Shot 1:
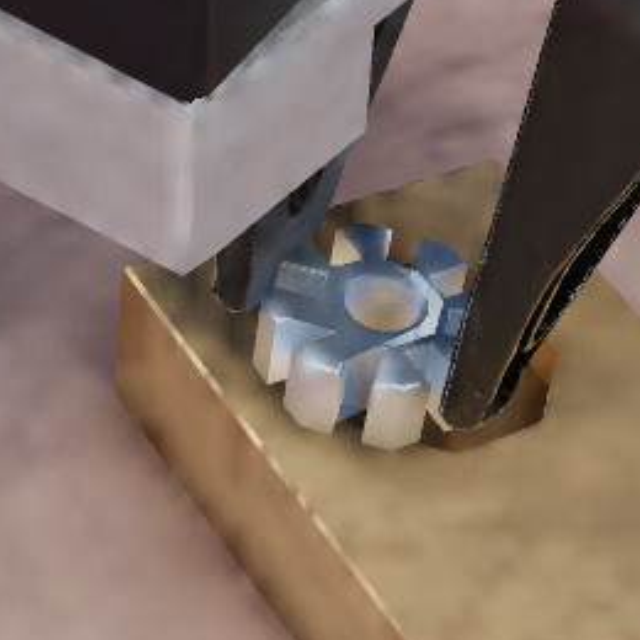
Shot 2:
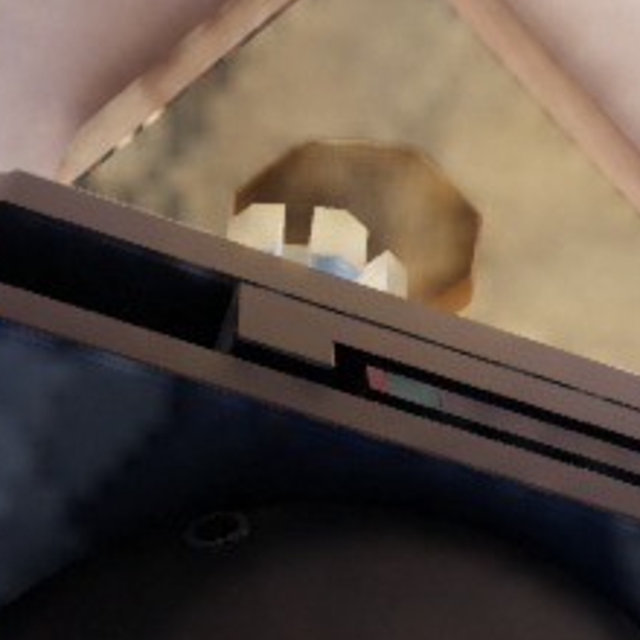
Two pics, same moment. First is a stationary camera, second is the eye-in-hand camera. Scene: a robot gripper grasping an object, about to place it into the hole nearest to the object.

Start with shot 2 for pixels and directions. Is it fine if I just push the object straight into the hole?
No. Move the object 6.9 mm right and 7.6 mm closer to the camera. Then push it straight in.
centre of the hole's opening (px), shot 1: (431, 355)
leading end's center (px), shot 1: (370, 365)
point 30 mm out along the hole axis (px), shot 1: (465, 193)
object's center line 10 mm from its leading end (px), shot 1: (381, 313)
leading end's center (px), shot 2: (296, 296)
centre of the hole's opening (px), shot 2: (352, 250)
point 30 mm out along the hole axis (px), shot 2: (337, 388)
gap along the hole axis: 2.0 mm
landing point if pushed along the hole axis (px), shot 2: (297, 288)
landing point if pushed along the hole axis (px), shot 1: (369, 375)
